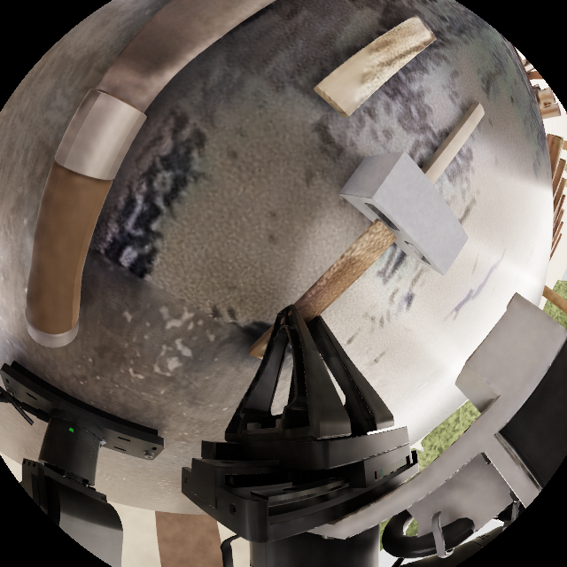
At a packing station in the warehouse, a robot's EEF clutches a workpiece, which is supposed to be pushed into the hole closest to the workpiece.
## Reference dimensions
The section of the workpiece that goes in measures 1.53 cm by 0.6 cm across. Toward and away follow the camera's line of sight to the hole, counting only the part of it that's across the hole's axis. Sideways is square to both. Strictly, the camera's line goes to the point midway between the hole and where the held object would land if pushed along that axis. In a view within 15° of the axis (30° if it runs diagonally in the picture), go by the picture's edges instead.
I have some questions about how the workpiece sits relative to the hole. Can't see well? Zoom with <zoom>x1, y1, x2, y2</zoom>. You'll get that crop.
<zoom>270, 170, 440, 340</zoom>
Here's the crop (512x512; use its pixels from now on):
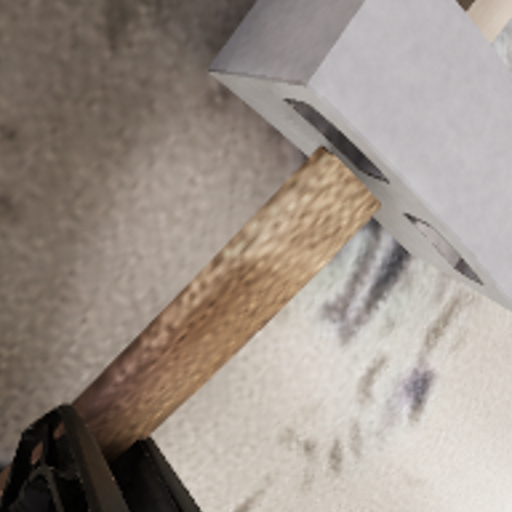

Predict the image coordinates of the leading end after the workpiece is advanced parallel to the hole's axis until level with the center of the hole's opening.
(361, 164)

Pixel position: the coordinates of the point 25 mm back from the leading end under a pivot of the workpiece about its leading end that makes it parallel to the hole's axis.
(265, 297)

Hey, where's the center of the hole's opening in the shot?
(339, 141)

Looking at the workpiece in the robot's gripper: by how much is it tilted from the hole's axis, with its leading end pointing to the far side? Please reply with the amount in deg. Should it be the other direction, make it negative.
-9

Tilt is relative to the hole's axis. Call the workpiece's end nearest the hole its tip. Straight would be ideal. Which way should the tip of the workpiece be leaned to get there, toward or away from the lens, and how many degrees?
Away from the lens, 9°

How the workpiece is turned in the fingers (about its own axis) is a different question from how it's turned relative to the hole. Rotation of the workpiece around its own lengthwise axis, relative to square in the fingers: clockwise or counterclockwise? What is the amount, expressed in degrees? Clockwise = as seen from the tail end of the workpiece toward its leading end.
counterclockwise, 2°

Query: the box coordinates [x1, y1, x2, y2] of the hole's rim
[291, 103, 382, 178]

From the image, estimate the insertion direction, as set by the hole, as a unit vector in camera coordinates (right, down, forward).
[0.56, -0.78, -0.28]

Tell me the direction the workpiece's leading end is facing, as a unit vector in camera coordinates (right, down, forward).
[0.60, -0.67, -0.45]

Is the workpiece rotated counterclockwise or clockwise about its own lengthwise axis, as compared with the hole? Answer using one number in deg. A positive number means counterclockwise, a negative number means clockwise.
-9

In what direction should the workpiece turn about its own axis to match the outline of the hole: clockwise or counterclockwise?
counterclockwise

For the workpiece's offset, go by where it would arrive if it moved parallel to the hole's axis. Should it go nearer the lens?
Yes

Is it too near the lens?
No

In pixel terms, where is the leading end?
(353, 175)

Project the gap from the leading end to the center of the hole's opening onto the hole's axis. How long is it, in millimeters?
2.3 mm

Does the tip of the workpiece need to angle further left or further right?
Further left
